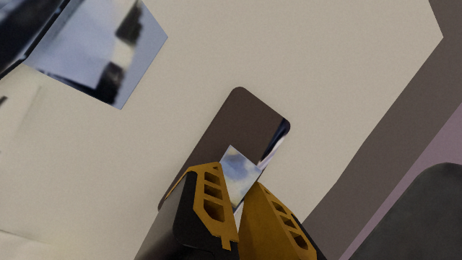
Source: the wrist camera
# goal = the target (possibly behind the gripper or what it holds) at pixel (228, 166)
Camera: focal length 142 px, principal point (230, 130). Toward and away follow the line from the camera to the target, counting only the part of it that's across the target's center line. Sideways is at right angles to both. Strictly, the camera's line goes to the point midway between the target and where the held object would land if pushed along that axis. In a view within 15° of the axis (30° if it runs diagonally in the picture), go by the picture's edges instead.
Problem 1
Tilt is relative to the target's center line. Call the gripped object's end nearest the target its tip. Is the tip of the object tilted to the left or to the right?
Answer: The tip is tilted to the right.
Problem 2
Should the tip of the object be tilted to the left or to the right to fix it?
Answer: The tip should be tilted to the left.
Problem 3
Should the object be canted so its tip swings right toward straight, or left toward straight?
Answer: Left
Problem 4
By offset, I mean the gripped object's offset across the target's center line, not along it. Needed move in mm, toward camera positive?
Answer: 3.3 mm
